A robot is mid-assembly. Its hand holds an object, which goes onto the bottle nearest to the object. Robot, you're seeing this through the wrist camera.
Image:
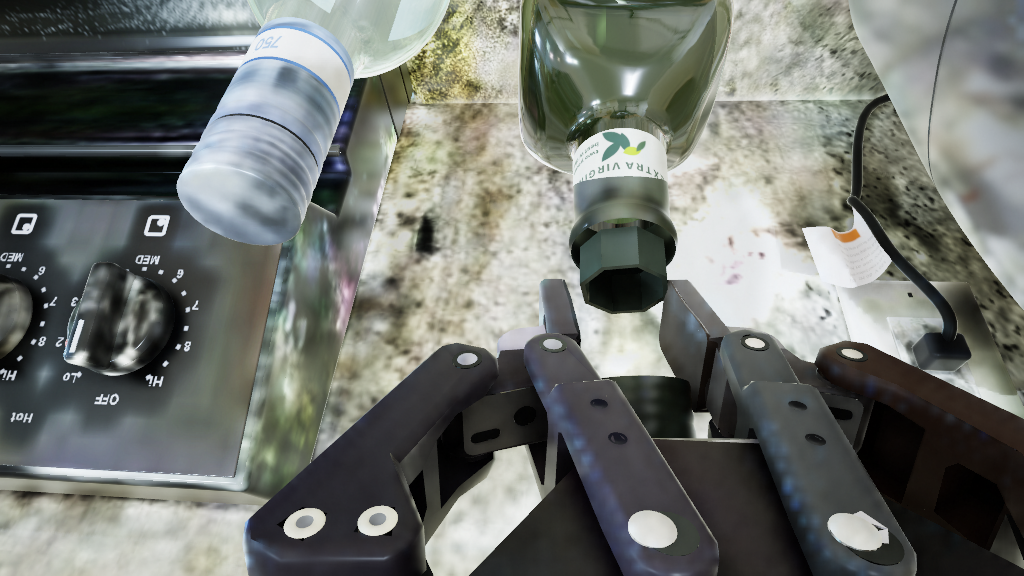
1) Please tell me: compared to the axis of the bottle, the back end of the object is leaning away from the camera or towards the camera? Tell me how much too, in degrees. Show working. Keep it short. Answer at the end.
If it were straight, the object would be seen about 65° from end-on
It's seen about 80° from end-on
Its back end leans 80 - 65 = 15° away from the camera, so its leading end points towards the camera
Final answer: 15 deg away
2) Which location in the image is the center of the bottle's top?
(624, 290)
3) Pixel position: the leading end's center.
(627, 387)
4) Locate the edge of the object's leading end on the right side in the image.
(690, 384)
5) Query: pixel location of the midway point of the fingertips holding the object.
(612, 308)
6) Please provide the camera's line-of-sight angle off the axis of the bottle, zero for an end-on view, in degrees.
56
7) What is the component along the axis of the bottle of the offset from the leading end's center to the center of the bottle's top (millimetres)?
29.8
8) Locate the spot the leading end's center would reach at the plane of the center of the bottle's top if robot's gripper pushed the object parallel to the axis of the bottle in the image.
(623, 291)
